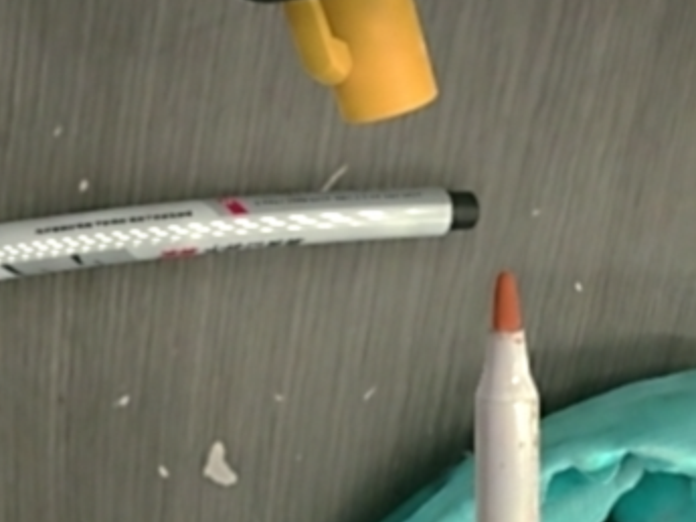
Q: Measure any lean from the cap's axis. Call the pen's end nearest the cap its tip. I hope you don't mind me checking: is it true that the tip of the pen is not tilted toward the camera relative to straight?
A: Yes
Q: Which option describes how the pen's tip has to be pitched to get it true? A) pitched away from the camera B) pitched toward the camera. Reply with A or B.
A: B
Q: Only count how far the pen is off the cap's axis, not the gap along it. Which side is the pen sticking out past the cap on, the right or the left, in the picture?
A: right
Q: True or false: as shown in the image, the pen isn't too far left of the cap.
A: True
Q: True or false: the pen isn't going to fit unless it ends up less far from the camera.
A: True
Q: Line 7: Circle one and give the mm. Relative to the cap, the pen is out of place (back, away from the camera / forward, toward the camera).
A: Back, away from the camera, 3.1 mm
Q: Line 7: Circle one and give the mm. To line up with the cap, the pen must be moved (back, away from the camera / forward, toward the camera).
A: Forward, toward the camera, 3.1 mm
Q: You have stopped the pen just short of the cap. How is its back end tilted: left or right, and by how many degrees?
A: Left, 13°
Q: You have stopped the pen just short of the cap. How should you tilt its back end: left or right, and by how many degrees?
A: Right, 13°
